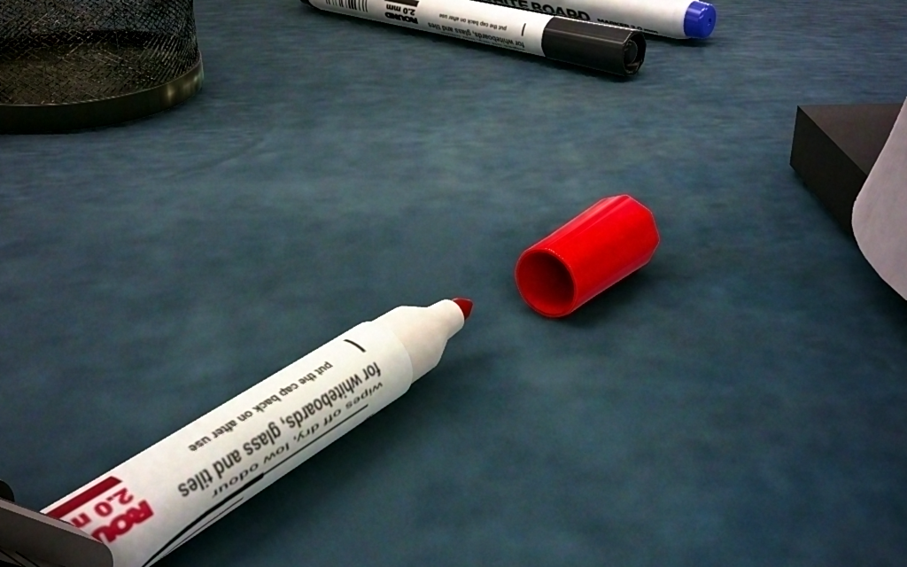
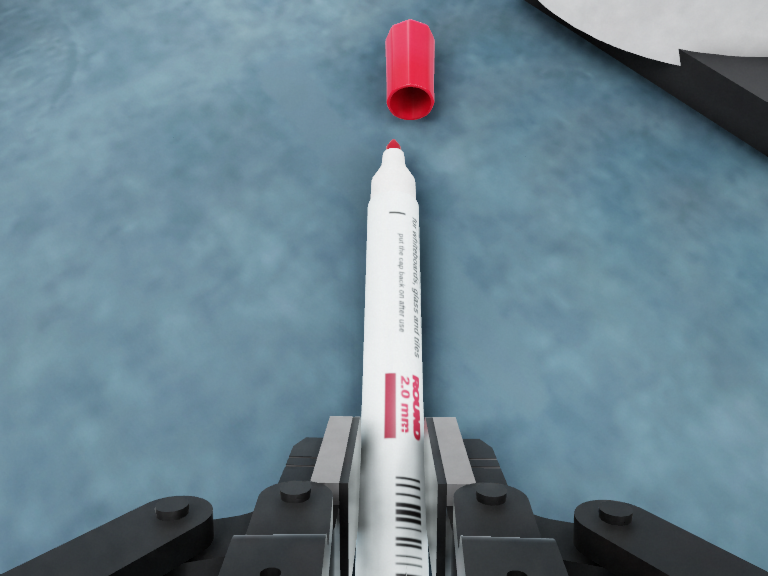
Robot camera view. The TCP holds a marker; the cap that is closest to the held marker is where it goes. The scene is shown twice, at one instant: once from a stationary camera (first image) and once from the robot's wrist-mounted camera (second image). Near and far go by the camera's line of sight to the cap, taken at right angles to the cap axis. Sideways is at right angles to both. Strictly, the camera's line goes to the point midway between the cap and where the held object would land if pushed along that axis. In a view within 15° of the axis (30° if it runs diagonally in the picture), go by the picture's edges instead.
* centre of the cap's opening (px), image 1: [545, 283]
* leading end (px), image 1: [469, 303]
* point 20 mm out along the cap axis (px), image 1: [487, 321]
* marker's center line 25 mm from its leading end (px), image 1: [385, 356]
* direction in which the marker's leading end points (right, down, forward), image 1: [0.60, -0.36, 0.71]
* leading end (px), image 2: [393, 141]
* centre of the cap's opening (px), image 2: [410, 103]
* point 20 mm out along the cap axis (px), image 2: [410, 148]
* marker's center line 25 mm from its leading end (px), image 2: [393, 204]
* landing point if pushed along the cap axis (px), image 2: [394, 99]
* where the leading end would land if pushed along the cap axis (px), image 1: [524, 268]
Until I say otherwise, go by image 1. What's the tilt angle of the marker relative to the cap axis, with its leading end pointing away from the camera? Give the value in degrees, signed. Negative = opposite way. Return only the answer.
0
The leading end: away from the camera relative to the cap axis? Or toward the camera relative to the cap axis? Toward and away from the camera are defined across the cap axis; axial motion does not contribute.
away
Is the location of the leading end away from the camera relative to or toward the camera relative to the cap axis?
away
